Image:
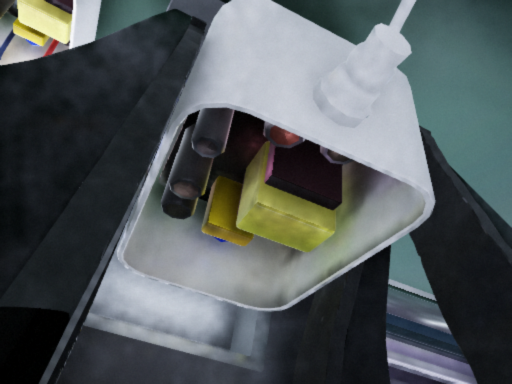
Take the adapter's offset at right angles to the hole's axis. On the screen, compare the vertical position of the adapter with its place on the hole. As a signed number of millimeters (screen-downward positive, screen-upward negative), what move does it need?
+6.4 mm
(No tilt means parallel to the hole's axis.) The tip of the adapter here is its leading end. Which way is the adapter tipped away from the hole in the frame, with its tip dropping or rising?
dropping
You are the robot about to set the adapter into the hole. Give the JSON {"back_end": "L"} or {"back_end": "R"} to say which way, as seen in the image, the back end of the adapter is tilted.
{"back_end": "R"}
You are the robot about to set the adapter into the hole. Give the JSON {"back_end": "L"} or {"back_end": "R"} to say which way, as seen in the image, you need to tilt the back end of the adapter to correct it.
{"back_end": "L"}
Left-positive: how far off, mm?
-3.9 mm
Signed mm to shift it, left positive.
3.9 mm
